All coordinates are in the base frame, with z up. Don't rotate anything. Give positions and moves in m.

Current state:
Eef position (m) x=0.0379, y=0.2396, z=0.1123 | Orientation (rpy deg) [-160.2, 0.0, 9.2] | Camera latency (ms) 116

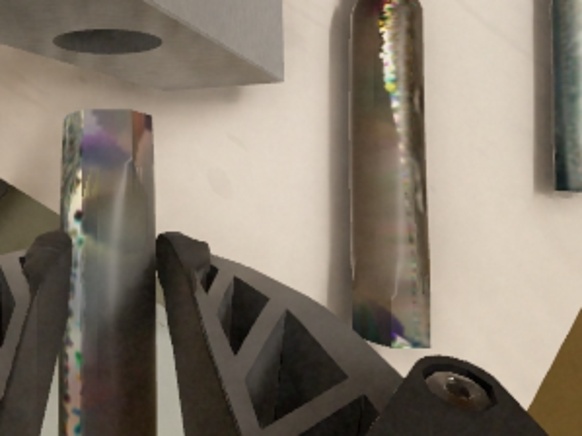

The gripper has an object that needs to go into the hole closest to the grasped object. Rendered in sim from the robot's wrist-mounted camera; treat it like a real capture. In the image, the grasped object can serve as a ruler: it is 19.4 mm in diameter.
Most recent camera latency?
116 ms
